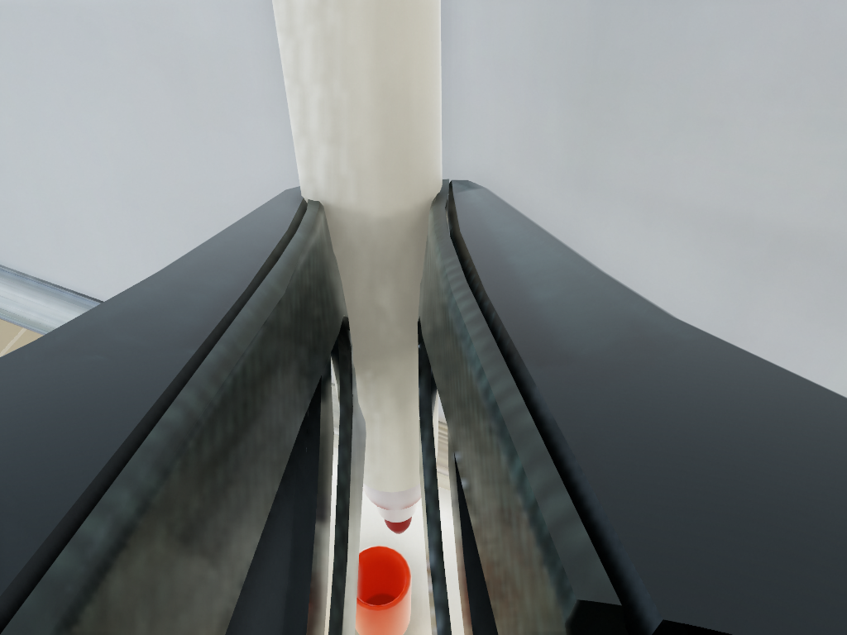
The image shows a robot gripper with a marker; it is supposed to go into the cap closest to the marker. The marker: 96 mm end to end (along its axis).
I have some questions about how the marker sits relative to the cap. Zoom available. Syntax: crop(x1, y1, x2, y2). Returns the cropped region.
crop(180, 325, 490, 635)
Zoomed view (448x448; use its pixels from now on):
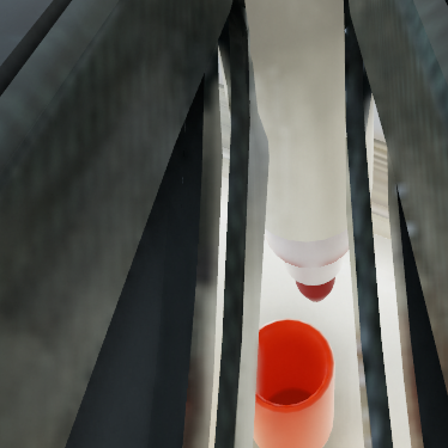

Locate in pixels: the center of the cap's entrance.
[286, 363]

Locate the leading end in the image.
[316, 294]

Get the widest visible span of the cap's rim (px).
81 px

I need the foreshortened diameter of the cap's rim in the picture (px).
78 px

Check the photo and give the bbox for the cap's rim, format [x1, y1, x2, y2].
[246, 324, 326, 404]

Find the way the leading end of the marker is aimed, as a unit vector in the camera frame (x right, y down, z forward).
[0.01, 0.66, 0.75]

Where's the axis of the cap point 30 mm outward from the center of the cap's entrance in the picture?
[272, 256]

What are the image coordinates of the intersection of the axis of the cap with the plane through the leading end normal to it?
[277, 294]

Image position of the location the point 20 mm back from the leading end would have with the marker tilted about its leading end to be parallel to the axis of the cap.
[311, 204]

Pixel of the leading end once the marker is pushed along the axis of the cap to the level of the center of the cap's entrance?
[320, 364]

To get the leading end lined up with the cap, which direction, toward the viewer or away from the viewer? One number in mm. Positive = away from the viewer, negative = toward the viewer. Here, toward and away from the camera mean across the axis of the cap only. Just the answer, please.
0.5

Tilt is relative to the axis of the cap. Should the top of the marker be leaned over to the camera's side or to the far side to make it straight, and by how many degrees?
To the camera's side, 5 degrees.

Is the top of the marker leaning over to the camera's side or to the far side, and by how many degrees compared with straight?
To the far side, 5 degrees.
